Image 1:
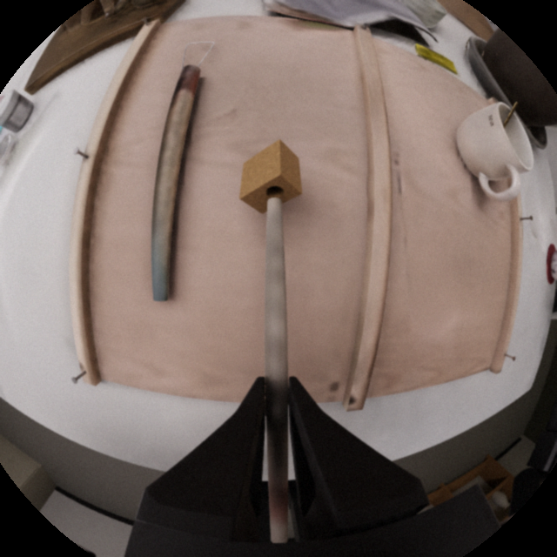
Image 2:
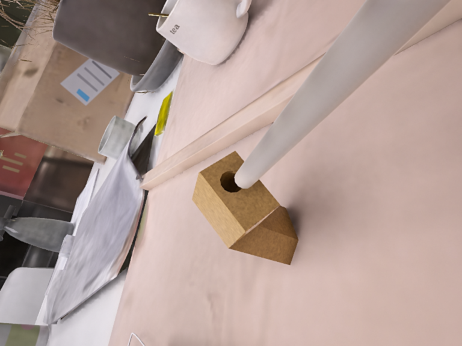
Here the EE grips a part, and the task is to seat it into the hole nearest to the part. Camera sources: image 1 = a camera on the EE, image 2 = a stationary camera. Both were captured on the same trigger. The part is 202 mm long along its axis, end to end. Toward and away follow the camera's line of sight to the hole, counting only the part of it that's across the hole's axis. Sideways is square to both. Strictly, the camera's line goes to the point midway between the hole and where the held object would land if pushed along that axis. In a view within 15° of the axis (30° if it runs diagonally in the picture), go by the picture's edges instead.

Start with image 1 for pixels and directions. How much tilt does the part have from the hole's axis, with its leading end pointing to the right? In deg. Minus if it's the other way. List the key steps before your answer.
Leading end at (274,201)
50 mm back along its center line: (275,291)
If it were straight, that would be at (275,288)
The difference has a component of 0.6 px to the right
At about 2.16 px/mm, that's 0.6 / 2.16 = 0.3 mm
Its tail end leans asin(0.3 / 50) = 0° that way
Answer: 0
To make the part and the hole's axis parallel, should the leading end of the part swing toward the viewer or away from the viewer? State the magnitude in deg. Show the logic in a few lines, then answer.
Leading end at (274,201)
50 mm back along its center line: (275,291)
If it were straight, that would be at (275,288)
The difference has a component of 3.9 px away from the viewer
At about 0.67 px/mm, that's 3.9 / 0.67 = 5.8 mm
Its tail end leans asin(5.8 / 50) = 7° that way, so its leading end points toward the viewer
Answer: 7° away
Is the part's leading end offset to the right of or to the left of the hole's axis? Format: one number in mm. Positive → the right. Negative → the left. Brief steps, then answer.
Leading end at (274,201), hole at (275,192)
Gap along the axis ≈ 3.3 mm
Pushed straight in, it lands at (274,197)
Its miss has a component of 0.3 px to the left
Scale that way ≈ 1.82 px/mm
Offset = 0.3 / 1.82 = 0.2 mm
Answer: -0.2
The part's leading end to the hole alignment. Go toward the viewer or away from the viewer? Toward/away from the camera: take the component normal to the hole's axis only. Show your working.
Image 1: leading end at (274,201), hole at (275,192)
Image 2: leading end at (243,179), hole at (231,181)
Let g be the gap along the axis, d the offset away from image 1's camera, and s the offset to the right in image 1
s ≈ -0.2 mm
In image 1 it looks 5.2 mm out along the axis: 0.74 g + 0.68 d = 5.2
In image 2 it looks 3.8 mm across the axis (right is positive): 0.91 d - 0.42 s = 3.8
Solving: g = 3.3 mm, d = 4.1 mm
Answer: toward
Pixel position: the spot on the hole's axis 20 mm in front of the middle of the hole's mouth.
(275,221)
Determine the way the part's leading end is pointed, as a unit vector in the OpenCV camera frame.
[-0.01, -0.97, 0.25]
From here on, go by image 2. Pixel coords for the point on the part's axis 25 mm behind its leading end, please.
(271,148)
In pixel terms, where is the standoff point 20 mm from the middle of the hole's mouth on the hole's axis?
(244,157)
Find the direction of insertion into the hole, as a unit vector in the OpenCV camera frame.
[-0.21, 0.43, 0.88]
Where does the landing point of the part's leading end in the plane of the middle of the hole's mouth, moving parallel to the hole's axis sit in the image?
(241,182)
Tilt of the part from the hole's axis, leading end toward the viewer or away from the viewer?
toward
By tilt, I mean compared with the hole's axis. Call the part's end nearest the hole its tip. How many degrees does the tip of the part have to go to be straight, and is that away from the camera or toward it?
3°, away from the camera
